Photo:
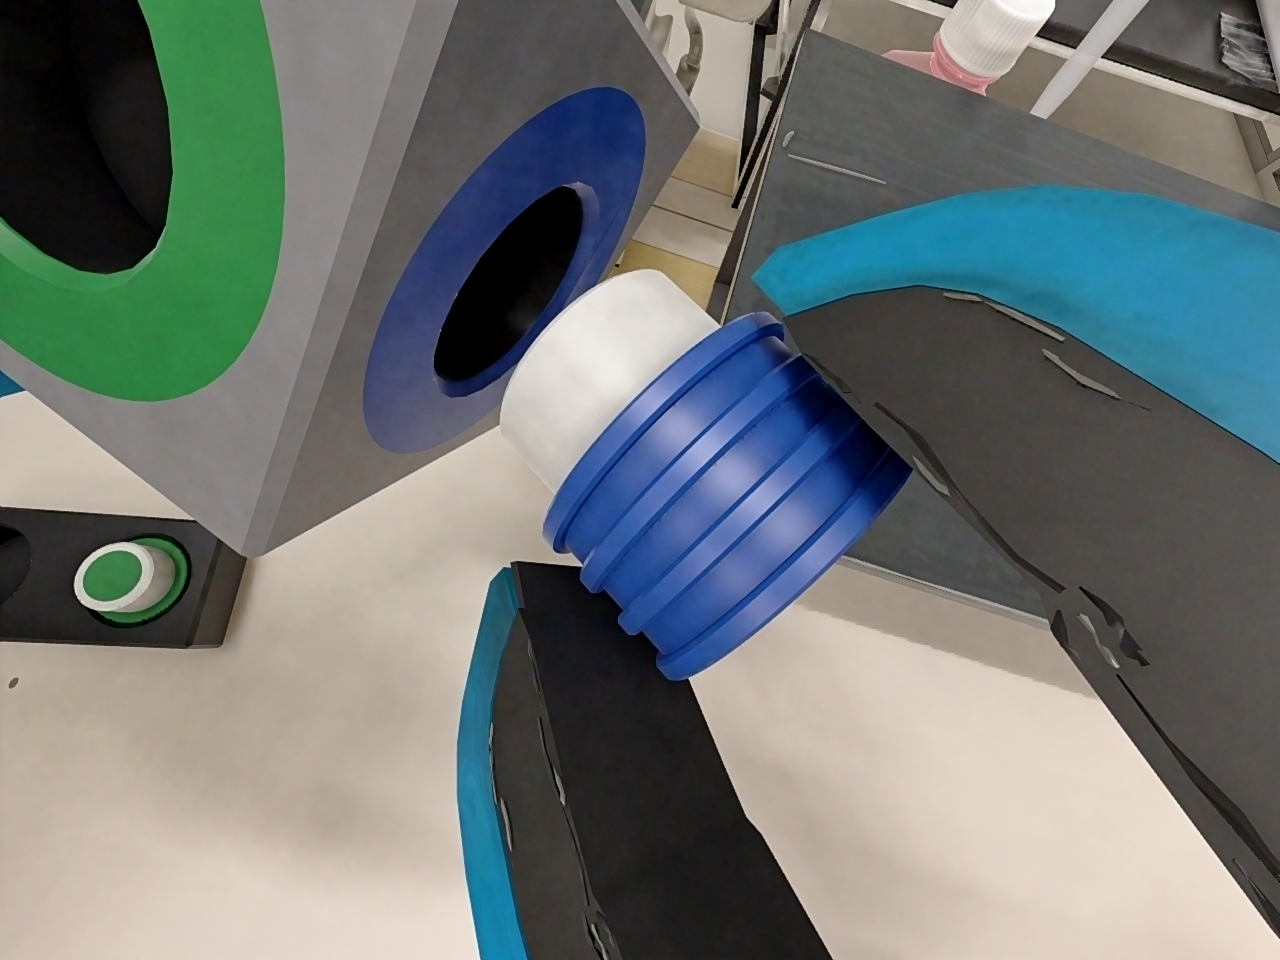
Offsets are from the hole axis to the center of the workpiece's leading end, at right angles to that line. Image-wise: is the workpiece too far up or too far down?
Too far down

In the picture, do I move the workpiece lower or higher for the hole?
Move it higher in the picture.

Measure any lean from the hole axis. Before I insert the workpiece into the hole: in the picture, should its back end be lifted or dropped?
Lifted

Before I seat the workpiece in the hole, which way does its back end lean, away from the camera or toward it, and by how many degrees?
Toward the camera, by 13 degrees.

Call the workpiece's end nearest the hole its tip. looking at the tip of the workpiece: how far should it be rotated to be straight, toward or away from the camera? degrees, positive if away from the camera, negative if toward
-13°

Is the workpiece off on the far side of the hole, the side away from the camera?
No
